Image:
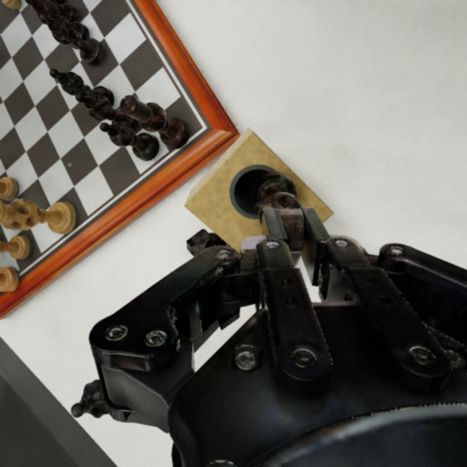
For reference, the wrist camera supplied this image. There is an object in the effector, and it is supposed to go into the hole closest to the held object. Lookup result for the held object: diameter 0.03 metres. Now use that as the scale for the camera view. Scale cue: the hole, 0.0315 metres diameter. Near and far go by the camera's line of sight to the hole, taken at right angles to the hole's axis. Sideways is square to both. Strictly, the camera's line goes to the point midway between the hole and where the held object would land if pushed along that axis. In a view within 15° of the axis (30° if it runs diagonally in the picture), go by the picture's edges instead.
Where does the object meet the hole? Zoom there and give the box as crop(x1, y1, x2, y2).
crop(200, 130, 350, 280)
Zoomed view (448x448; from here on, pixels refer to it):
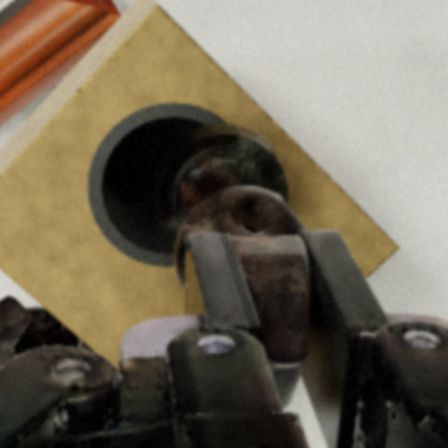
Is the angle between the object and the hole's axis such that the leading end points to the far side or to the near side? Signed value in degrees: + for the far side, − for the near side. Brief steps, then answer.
Leading end at [218, 189]
50 mm back along its center line: [253, 257]
If it were straight, that would be at [251, 256]
The difference has a component of 1.5 px to the far side
At about 5.25 px/mm, that's 1.5 / 5.25 = 0.3 mm
Its rear end leans asin(0.3 / 50) = 0° that way
=> 0
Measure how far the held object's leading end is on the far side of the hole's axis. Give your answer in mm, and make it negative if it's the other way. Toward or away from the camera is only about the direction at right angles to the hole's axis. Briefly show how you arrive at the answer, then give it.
Leading end at [218, 189], hole at [171, 187]
Gap along the axis ≈ 0.6 mm
Pushed straight in, it lands at [217, 188]
Its miss has a component of 19.1 px to the far side
Scale that way ≈ 4.3 px/mm
Offset = 19.1 / 4.3 = 4.4 mm
=> 4.4
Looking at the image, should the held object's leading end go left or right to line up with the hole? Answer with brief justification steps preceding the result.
Leading end at [218, 189], hole at [171, 187]
Gap along the axis ≈ 0.6 mm
Pushed straight in, it lands at [217, 188]
Its miss has a component of 42.6 px right
Scale that way ≈ 4.47 px/mm
Offset = 42.6 / 4.47 = 9.5 mm
=> left
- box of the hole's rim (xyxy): [101, 117, 241, 253]
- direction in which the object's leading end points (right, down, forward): [-0.02, -0.35, 0.94]
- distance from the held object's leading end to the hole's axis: 10.5 mm
